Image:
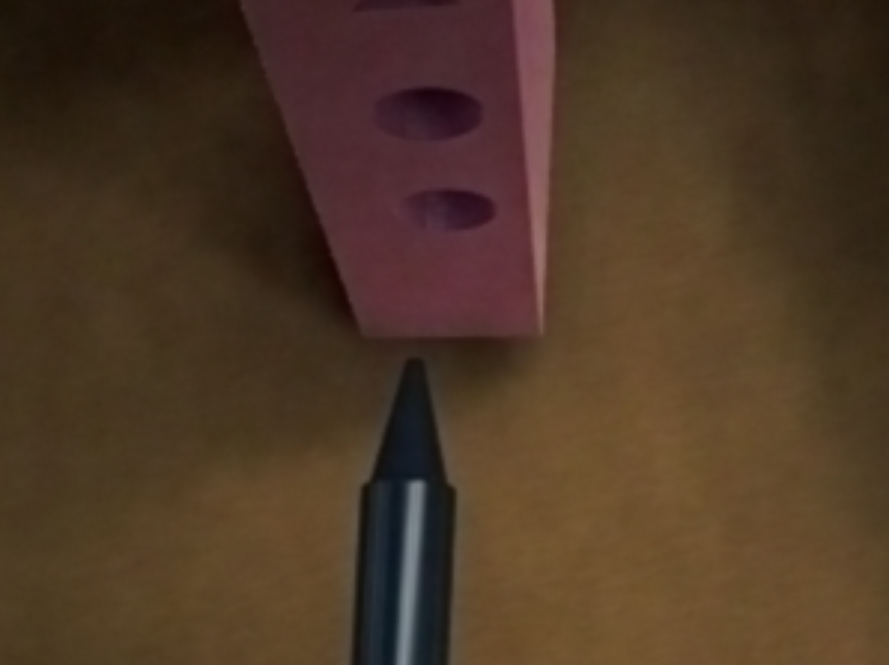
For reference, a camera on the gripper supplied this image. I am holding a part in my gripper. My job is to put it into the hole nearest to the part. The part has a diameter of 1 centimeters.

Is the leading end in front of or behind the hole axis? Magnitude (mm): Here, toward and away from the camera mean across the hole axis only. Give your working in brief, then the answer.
Leading end at [414, 359], hole at [427, 115]
Gap along the axis ≈ 29.9 mm
Pushed straight in, it lands at [430, 95]
Its miss has a component of 19.0 px toward the viewer
Scale that way ≈ 4.34 px/mm
Offset = 19.0 / 4.34 = 4.4 mm
Answer: in front, 4.4 mm
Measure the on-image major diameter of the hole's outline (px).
115 px
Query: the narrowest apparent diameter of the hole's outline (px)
53 px
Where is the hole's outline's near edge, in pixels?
[428, 87]
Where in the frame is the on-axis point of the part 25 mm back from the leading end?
[403, 590]
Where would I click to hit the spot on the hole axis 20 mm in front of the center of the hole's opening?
[417, 285]
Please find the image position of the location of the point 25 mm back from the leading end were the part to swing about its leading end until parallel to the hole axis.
[401, 590]
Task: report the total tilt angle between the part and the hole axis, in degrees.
1°
